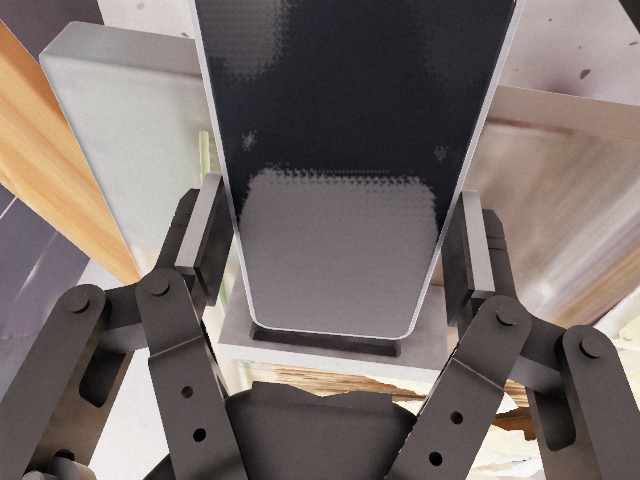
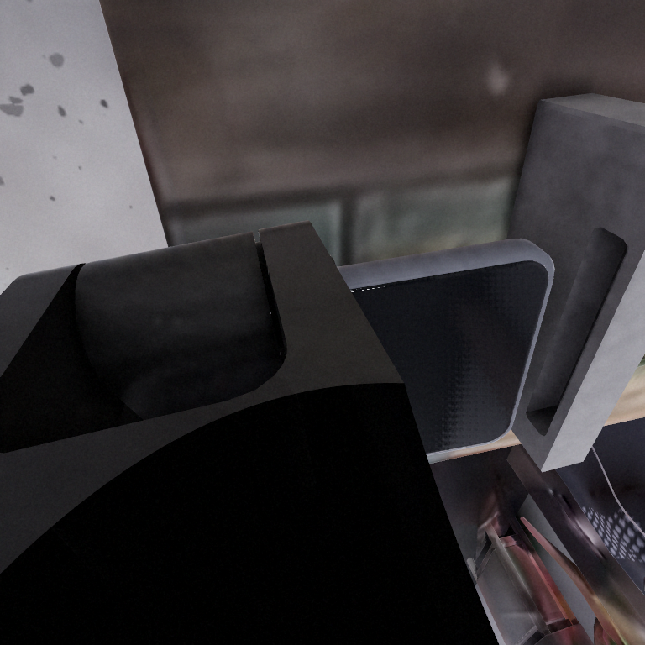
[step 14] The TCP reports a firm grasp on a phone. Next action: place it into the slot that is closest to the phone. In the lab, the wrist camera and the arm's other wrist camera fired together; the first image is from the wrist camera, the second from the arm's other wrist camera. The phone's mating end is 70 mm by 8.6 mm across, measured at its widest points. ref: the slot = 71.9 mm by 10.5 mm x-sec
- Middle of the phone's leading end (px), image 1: (330,327)
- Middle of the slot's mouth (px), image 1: (325,338)
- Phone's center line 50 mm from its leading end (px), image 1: (335,256)
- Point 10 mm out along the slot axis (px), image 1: (326,329)
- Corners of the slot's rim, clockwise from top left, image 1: (252,319), (400,337), (400,358), (248,339)
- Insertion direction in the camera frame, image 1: [-0.03, 0.60, 0.80]
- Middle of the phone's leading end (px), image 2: (525,353)
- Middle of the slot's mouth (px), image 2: (565,348)
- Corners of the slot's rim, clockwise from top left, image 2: (595,224), (630,242), (544,439), (524,414)
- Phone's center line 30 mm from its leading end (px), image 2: (421,371)
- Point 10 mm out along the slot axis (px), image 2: (534,355)
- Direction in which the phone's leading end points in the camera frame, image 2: [0.99, -0.16, 0.05]
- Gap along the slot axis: 13.4 mm
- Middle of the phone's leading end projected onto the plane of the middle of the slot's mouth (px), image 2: (568,343)
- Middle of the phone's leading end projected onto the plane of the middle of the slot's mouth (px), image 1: (329,339)
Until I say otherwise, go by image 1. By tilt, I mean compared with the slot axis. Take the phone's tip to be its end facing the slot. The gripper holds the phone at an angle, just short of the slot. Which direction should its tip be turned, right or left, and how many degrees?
Left, 1.5 degrees
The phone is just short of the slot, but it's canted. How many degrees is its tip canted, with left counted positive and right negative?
-1.5°
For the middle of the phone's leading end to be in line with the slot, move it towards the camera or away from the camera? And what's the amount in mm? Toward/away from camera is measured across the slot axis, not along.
Away, 0.3 mm
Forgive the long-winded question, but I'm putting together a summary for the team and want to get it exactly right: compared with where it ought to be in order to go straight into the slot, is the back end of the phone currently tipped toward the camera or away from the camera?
Away
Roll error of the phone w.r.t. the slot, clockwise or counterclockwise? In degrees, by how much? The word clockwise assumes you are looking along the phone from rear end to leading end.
Counterclockwise, 1.3°
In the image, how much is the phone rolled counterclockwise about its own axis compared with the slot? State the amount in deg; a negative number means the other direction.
1.3
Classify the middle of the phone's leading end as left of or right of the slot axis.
Right
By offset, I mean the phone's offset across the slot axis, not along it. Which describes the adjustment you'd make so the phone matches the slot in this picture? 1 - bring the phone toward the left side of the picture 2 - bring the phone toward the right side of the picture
1
